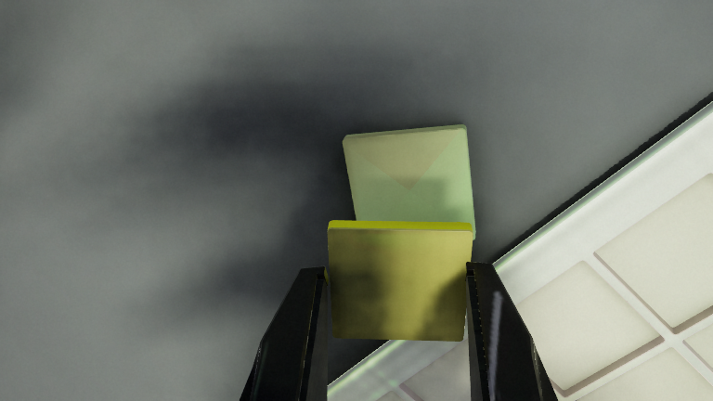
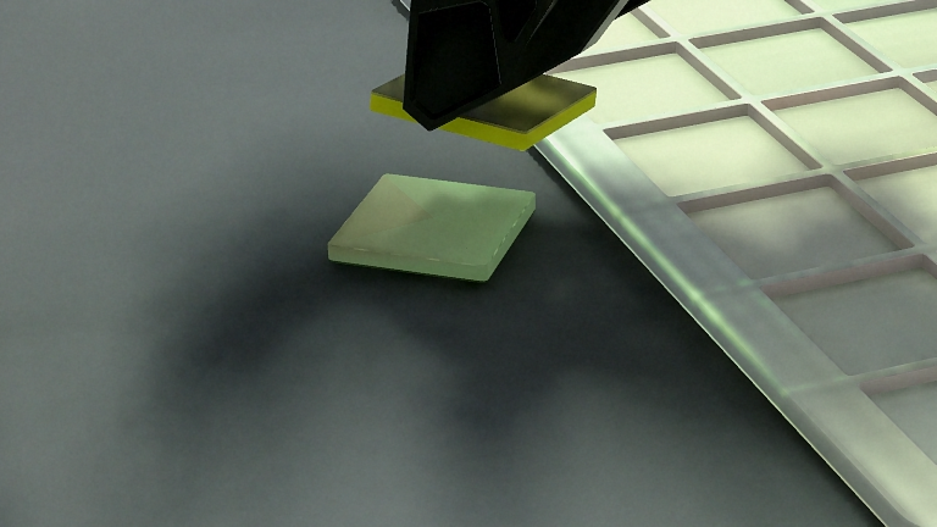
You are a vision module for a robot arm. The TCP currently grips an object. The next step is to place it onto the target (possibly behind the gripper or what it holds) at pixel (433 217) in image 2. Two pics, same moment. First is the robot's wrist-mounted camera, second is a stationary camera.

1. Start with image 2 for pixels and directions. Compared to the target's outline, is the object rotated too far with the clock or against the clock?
with
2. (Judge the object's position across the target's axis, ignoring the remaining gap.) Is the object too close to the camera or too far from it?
Too close
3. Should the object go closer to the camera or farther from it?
Farther
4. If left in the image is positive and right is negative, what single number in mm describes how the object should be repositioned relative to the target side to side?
+8.5 mm
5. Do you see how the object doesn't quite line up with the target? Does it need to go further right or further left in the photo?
It needs to go further left.
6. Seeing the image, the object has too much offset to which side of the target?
The right
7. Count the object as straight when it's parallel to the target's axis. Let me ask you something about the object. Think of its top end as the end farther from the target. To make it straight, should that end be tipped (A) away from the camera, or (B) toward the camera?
B
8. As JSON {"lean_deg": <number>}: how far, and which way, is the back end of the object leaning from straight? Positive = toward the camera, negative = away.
{"lean_deg": -5}
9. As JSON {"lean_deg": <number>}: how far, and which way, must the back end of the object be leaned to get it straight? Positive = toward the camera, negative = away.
{"lean_deg": 5}
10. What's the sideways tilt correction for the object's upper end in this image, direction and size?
Left, 7°
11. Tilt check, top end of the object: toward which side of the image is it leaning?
Right
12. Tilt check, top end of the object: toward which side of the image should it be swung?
Left
